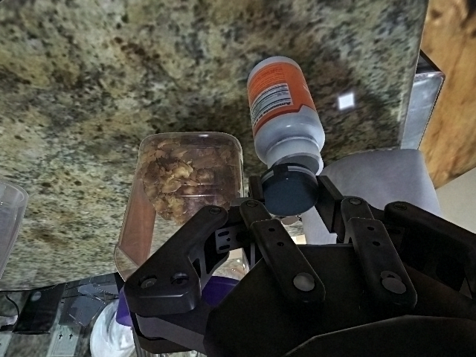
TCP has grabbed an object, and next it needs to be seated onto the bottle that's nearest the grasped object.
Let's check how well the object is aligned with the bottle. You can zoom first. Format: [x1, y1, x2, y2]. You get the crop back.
[220, 110, 350, 240]
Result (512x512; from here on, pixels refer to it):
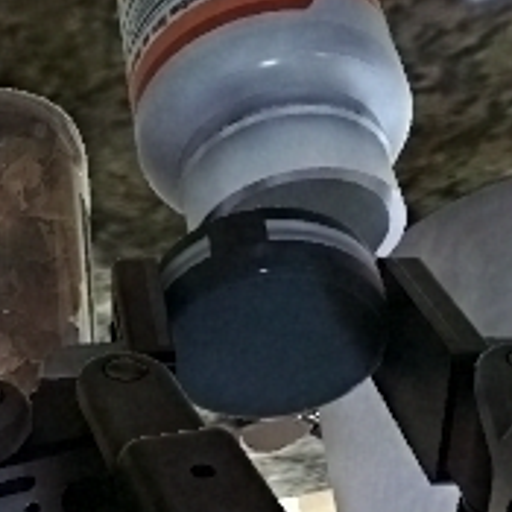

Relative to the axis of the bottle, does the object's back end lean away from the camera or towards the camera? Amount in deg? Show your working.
Leading end at (260, 289)
10 mm back along its center line: (269, 333)
If it were straight, that would be at (270, 338)
The difference has a component of 5.2 px towards the camera
At about 3.13 px/mm, that's 5.2 / 3.13 = 1.7 mm
Its back end leans asin(1.7 / 10) = 10° that way, so its leading end points away from the camera
=> towards, 10 degrees

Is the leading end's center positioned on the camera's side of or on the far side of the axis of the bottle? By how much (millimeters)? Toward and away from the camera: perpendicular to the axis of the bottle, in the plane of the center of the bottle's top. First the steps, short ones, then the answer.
Leading end at (260, 289), bottle at (297, 238)
Gap along the axis ≈ 5.8 mm
Pushed straight on, it lands at (255, 262)
Its miss has a component of 14.5 px away from the camera
Scale that way ≈ 3.36 px/mm
Offset = 14.5 / 3.36 = 4.3 mm
=> far side, 4.3 mm
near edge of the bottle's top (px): (284, 171)
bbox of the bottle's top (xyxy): [191, 167, 406, 299]
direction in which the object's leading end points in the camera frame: [0.00, -0.70, 0.71]
